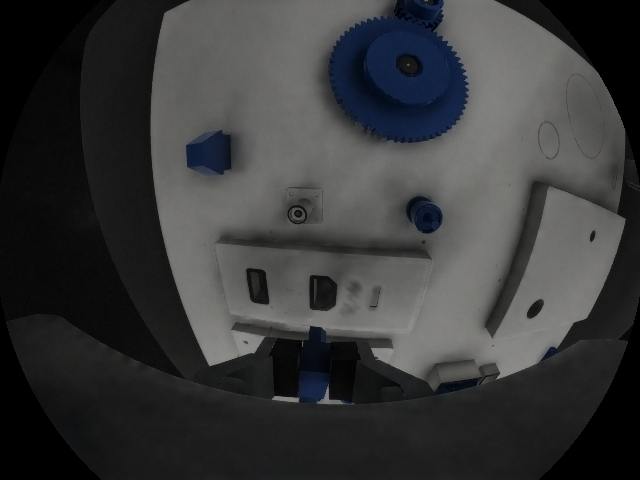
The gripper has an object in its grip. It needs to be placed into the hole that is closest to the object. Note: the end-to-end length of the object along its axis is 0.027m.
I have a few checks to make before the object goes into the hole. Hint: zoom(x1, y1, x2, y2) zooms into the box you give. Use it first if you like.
zoom(230, 220, 420, 410)
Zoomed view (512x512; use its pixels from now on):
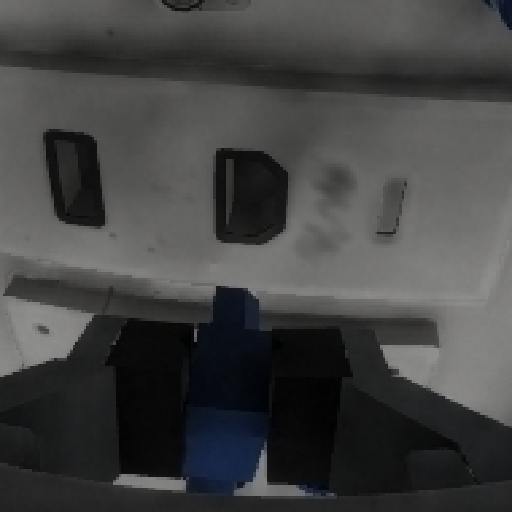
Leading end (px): (232, 322)
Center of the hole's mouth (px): (250, 199)
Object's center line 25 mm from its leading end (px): (223, 437)
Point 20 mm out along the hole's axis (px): (236, 267)
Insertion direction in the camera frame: [0.13, -0.38, 0.92]
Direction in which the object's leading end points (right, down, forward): [0.04, -0.36, 0.93]
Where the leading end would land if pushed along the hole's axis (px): (247, 244)

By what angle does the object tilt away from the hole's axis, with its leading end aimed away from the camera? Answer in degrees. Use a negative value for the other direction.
2

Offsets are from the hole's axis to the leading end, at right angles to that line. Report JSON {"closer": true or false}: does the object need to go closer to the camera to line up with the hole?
{"closer": true}

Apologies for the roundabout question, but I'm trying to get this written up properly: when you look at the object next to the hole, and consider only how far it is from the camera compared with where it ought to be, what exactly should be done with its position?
Move it closer to the camera

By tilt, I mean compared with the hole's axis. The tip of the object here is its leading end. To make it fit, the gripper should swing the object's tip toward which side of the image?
Right

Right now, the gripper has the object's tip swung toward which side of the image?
Left
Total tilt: 5°
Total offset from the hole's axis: 1.17 cm
